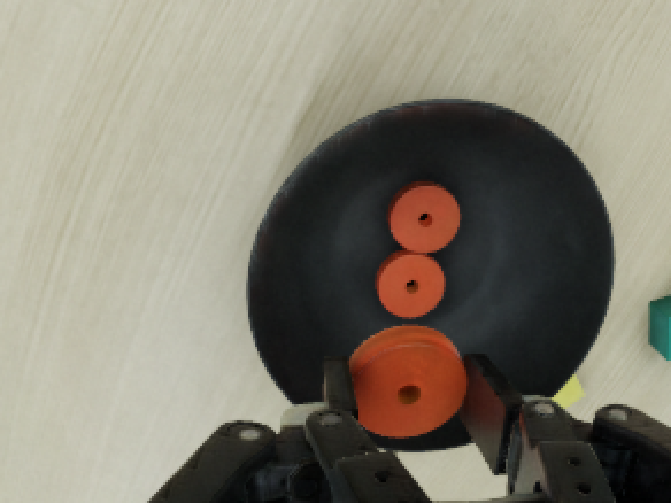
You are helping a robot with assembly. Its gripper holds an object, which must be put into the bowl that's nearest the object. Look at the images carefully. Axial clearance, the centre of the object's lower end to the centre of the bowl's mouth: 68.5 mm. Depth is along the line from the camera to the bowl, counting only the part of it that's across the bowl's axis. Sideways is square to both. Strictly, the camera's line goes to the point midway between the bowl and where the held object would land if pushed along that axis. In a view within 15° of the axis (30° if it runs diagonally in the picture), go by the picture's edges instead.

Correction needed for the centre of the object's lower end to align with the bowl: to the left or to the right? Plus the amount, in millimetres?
Right, 25.6 mm

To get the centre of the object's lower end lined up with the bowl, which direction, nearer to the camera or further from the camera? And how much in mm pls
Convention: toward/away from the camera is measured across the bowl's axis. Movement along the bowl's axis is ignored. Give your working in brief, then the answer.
Leading end at (403, 373), bowl at (445, 299)
Gap along the axis ≈ 68.5 mm
Pushed straight in, it lands at (373, 288)
Its miss has a component of 41.4 px nearer to the camera
Scale that way ≈ 2.1 px/mm
Offset = 41.4 / 2.1 = 19.7 mm
Answer: Further, 19.7 mm

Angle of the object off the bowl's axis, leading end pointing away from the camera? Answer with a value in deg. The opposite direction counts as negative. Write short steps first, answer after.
If it were straight, the object would be seen about 34° from end-on
It's seen about 38° from end-on
Its tail end leans 38 - 34 = 4° further from the camera, so its leading end points nearer to the camera
Answer: -4

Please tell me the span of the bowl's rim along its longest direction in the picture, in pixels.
371 px

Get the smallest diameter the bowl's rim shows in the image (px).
333 px

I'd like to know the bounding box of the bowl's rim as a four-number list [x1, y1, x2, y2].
[252, 103, 611, 450]

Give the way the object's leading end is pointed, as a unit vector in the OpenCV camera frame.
[-0.06, -0.52, 0.85]

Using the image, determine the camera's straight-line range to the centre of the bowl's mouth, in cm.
24.4 cm
